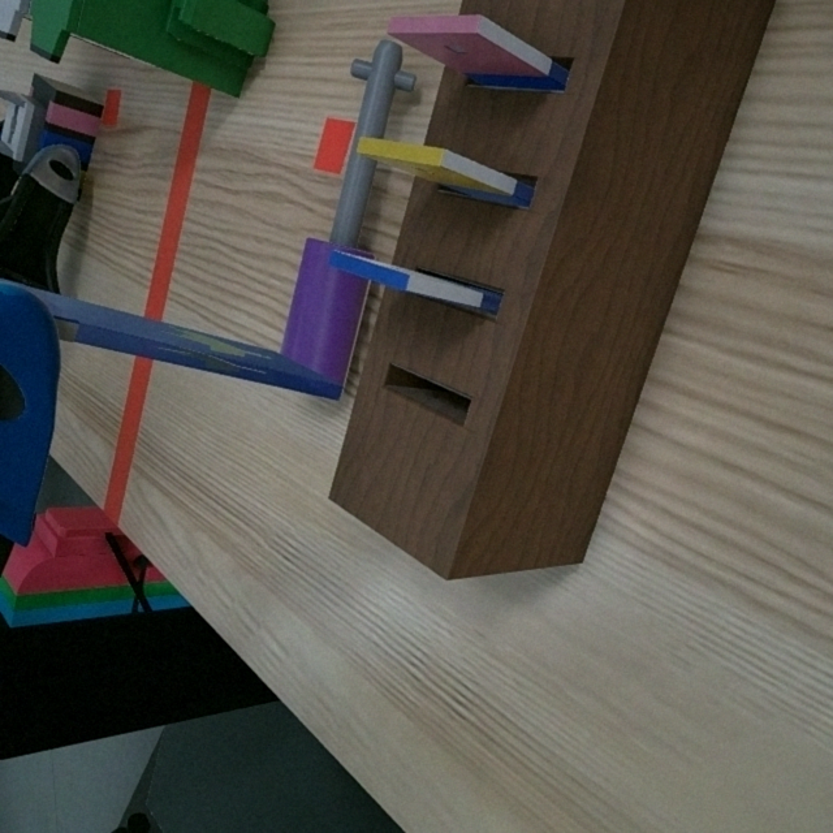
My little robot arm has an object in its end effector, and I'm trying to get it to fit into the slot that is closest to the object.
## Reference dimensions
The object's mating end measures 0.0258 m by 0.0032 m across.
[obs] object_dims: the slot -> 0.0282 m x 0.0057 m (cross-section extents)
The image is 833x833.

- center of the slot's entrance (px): [423, 391]
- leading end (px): [305, 374]
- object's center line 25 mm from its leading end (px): [202, 349]
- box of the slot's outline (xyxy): [381, 360, 470, 425]
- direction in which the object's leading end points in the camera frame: [0.67, 0.15, 0.72]
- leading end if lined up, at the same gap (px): [319, 379]
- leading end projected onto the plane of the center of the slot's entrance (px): [409, 386]
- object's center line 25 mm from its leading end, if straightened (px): [198, 362]

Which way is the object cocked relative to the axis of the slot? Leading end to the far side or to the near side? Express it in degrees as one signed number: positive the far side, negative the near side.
2

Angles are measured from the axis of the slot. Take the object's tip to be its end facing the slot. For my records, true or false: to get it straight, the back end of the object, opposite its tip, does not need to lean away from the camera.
False

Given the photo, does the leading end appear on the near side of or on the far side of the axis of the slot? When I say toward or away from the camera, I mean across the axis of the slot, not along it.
far side

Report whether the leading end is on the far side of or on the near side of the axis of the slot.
far side

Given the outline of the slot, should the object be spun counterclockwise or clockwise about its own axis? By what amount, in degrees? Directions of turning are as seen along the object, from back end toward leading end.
0°

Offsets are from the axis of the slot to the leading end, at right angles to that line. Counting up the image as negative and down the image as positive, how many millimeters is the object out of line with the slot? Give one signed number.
-1 mm

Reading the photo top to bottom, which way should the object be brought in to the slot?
Toward the bottom

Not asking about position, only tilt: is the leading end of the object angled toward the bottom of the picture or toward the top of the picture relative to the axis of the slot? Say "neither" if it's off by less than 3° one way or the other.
down

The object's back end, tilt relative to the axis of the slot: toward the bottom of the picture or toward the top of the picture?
up
